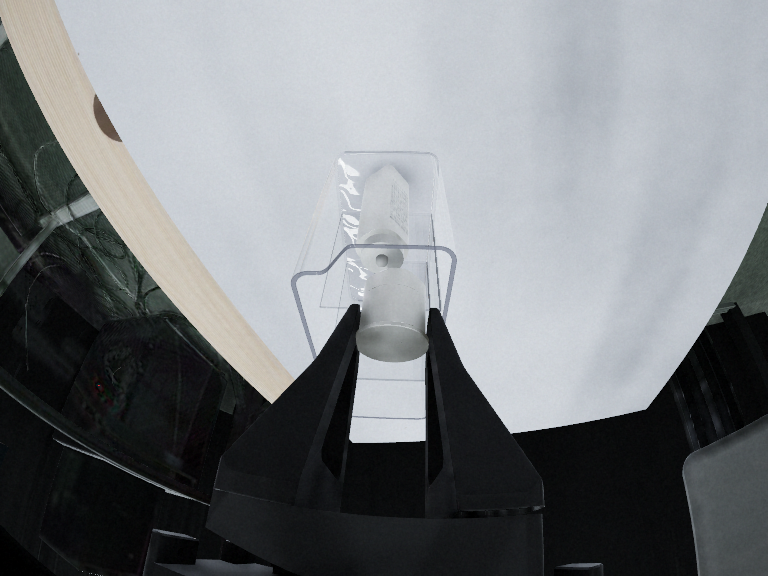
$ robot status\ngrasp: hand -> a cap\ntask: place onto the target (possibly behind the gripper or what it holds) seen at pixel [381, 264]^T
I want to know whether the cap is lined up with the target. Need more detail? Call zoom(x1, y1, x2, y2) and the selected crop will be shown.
zoom(320, 200, 460, 340)
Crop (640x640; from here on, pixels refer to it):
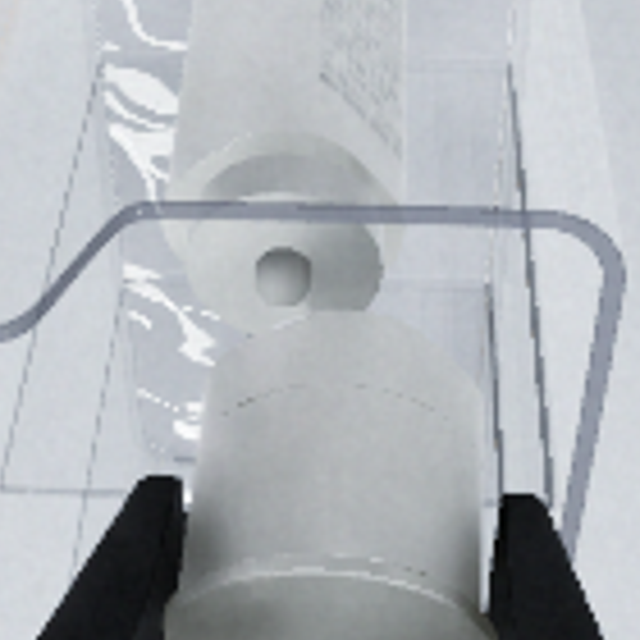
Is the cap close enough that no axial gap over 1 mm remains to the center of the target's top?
No
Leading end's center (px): (343, 403)
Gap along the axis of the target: 15.5 mm
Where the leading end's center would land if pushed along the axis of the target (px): (347, 282)
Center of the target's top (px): (281, 296)
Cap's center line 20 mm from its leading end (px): (330, 598)
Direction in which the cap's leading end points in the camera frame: [0.07, -0.78, 0.63]
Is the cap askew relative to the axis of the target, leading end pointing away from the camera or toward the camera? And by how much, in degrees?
Toward, 4°
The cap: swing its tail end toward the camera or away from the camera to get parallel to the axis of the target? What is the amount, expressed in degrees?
Toward, 4°
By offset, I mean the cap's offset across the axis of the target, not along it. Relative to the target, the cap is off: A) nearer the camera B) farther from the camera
A
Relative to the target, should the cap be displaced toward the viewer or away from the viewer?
Away from the viewer
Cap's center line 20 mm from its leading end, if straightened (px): (335, 588)
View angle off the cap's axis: 51°
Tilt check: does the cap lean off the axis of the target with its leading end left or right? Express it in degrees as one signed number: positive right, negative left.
1
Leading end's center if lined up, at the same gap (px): (271, 417)
